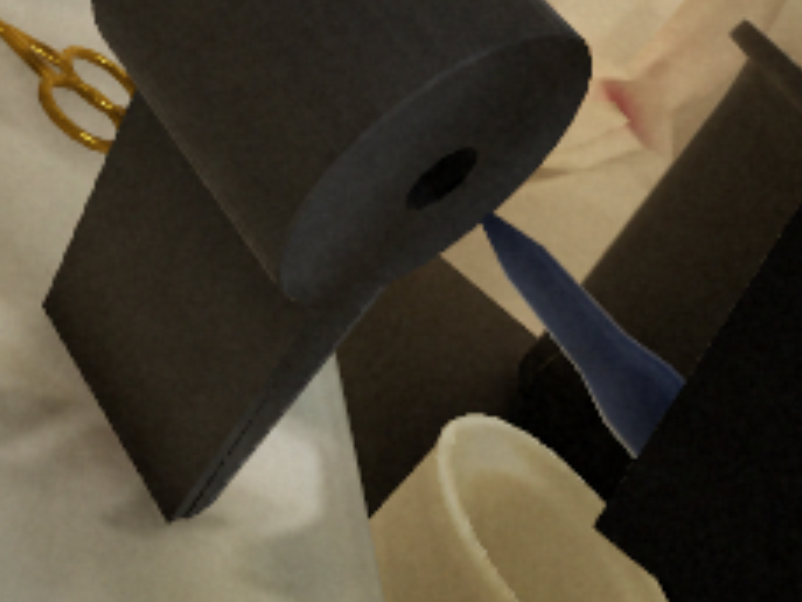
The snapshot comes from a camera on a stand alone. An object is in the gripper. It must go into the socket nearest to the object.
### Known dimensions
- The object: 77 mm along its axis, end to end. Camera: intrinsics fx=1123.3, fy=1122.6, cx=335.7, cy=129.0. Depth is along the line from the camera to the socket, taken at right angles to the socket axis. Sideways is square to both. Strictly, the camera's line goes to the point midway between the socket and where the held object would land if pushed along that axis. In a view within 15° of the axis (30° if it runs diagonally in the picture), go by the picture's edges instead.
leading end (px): (486, 217)
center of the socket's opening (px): (442, 179)
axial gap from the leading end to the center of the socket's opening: 8.0 mm
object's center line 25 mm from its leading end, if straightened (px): (623, 379)
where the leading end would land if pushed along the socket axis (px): (447, 170)
